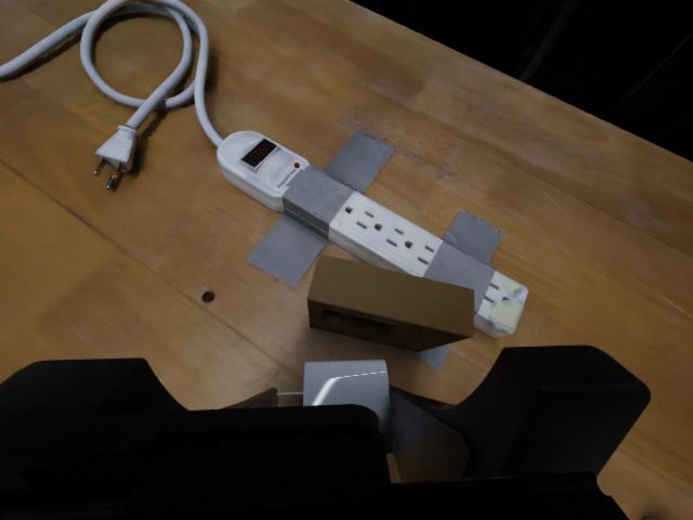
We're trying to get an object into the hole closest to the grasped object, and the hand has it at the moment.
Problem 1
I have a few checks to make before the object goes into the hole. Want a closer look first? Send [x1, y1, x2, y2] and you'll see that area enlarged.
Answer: [280, 290, 430, 440]
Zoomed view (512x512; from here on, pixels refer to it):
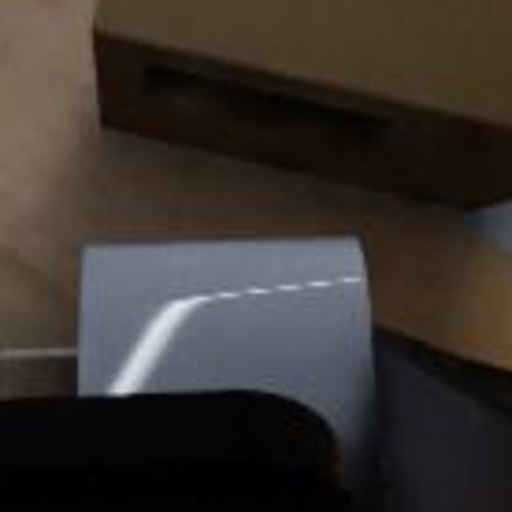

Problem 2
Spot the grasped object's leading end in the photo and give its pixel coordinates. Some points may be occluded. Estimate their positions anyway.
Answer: (219, 243)

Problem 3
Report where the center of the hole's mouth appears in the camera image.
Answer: (260, 109)

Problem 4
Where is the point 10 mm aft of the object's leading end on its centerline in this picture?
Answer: (221, 311)

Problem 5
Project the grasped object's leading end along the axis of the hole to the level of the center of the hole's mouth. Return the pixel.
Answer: (248, 99)

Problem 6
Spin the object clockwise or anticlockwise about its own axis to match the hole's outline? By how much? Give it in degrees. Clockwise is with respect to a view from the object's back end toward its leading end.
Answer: 3.1° clockwise

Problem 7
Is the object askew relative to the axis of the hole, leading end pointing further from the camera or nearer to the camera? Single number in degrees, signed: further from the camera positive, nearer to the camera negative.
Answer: -1.1

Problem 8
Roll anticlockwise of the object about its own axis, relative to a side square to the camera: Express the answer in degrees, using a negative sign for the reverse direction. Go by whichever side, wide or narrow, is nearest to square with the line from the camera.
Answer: -2.5

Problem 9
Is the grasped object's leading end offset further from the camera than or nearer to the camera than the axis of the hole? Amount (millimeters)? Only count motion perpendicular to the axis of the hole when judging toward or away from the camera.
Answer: Can't tell exactly from this view: probably between 10.0 mm nearer and 3.0 mm further. A closer look or another angle would help.

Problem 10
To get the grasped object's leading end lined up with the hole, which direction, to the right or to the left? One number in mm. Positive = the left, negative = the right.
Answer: -2.4

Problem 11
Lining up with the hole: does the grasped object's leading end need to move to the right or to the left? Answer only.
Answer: right

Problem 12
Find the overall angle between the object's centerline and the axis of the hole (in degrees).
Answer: 13.9
